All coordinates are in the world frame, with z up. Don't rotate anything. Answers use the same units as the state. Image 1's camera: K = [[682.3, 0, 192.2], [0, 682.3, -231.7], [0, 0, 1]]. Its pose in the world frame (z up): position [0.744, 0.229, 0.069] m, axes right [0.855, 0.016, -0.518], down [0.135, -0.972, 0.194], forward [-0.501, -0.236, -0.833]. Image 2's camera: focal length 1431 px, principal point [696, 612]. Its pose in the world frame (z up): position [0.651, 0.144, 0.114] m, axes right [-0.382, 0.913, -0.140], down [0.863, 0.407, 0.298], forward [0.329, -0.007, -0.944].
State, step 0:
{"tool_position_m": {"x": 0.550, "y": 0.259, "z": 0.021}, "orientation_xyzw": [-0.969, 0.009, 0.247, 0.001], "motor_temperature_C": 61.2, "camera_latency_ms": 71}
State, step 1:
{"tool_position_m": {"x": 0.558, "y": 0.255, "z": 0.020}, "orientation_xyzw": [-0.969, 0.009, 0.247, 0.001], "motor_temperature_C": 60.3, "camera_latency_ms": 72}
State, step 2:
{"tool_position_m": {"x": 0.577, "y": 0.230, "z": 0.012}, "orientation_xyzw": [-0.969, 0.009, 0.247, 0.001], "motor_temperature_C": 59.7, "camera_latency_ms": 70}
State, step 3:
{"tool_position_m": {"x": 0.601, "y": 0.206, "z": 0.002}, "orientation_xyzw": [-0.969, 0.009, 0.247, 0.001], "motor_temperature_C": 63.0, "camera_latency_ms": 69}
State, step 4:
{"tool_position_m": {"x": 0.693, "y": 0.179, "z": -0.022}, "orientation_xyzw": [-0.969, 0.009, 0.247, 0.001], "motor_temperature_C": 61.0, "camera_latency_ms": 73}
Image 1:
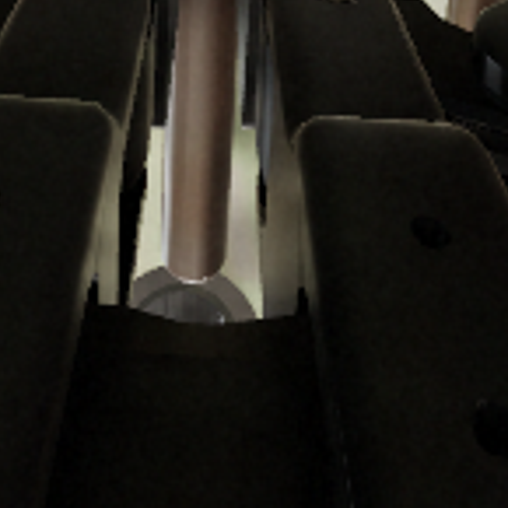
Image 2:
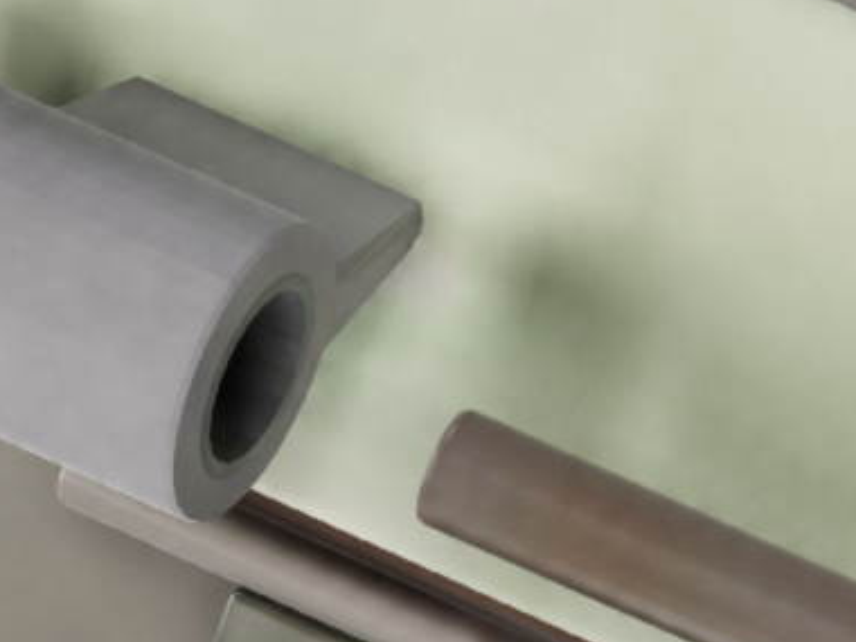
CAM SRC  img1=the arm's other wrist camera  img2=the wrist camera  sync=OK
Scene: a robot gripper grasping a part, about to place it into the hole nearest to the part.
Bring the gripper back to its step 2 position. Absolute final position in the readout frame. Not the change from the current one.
{"x": 0.577, "y": 0.230, "z": 0.012}
